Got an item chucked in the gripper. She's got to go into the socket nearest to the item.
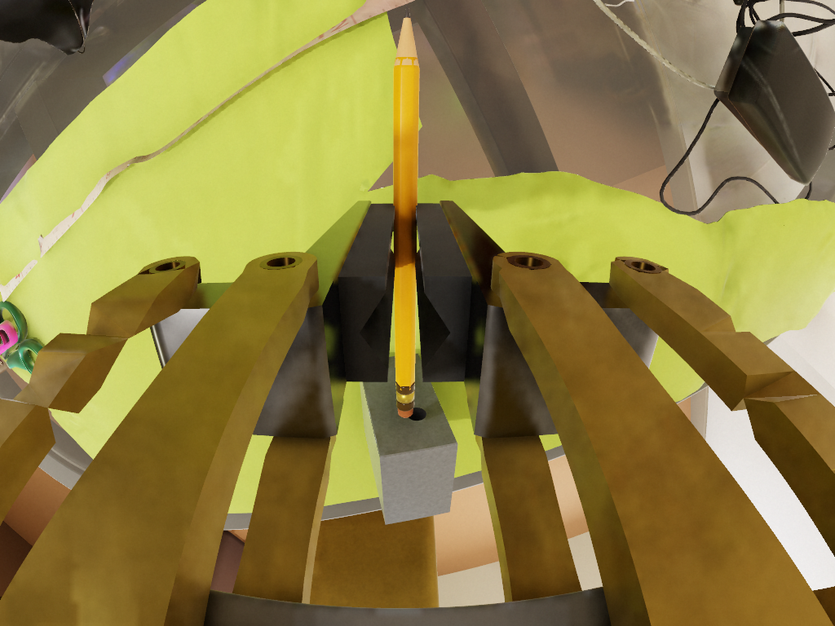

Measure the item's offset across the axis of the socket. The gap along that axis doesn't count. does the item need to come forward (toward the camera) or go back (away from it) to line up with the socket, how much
back, 6 mm
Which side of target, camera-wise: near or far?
Near.
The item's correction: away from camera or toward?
Away from the camera.
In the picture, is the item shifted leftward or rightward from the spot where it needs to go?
It's shifted leftward.
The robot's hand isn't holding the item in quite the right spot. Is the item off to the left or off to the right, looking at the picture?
It's off to the left.
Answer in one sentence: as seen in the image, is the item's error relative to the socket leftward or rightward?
Its error is leftward.
